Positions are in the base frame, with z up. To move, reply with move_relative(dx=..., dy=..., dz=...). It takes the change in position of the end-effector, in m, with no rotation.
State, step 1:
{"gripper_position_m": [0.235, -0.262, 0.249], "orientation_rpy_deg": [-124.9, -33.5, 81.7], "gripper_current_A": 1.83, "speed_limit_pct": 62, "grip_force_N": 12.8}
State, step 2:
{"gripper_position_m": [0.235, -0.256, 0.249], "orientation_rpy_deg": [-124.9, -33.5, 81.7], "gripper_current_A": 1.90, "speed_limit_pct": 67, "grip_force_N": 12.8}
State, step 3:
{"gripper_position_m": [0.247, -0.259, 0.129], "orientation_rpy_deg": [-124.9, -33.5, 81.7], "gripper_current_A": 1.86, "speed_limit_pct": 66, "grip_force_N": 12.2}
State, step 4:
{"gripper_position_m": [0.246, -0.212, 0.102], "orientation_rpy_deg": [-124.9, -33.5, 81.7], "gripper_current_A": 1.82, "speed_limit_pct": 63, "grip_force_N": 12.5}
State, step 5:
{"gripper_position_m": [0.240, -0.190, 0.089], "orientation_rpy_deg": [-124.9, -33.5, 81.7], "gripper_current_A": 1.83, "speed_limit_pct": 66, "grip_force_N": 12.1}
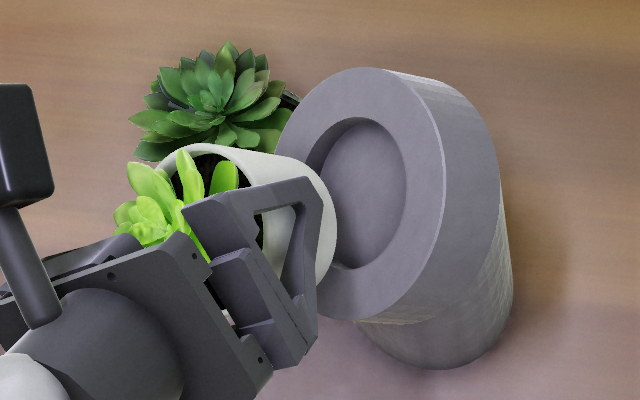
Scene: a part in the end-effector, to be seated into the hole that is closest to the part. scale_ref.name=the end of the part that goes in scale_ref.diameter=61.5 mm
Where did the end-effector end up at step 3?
[0.247, -0.259, 0.129]
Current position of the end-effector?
[0.240, -0.190, 0.089]
